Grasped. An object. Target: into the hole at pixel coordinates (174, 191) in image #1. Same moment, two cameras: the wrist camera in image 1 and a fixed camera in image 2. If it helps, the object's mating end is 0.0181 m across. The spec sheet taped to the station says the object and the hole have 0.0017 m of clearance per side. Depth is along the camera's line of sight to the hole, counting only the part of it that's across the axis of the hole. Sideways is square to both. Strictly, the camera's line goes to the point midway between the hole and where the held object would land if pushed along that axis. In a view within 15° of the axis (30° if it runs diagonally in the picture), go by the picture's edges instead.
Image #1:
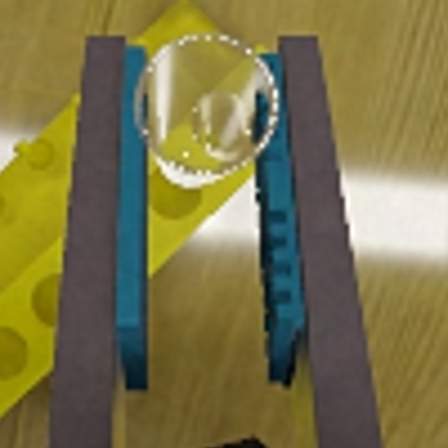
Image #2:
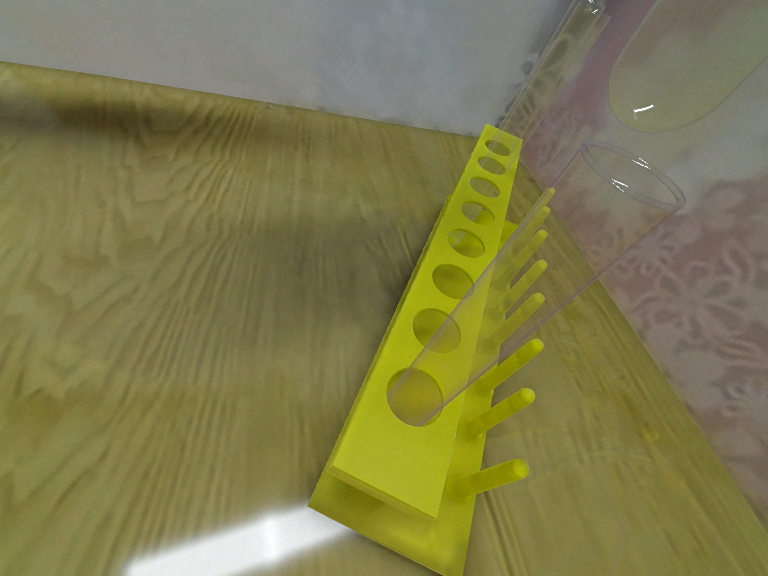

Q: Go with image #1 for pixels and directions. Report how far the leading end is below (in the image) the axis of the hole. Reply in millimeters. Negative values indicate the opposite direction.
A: -10
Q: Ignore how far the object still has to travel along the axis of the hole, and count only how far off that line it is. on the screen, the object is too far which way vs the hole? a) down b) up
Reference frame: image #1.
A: b
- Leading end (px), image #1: (190, 156)
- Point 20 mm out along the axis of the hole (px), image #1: (174, 191)
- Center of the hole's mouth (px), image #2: (437, 329)
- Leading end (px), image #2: (628, 126)
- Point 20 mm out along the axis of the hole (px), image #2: (456, 303)
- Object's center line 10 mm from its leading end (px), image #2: (675, 68)
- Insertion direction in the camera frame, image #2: [-0.24, 0.60, 0.77]
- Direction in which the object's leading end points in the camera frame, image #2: [-0.25, 0.60, 0.76]
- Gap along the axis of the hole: 97 mm
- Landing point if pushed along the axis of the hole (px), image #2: (439, 353)
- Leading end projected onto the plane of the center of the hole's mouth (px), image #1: (185, 164)
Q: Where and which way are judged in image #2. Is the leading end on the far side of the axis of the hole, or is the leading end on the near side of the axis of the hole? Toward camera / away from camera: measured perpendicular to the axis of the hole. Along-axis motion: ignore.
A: Near side
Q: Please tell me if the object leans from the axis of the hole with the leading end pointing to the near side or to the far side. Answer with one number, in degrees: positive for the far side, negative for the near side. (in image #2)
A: 0
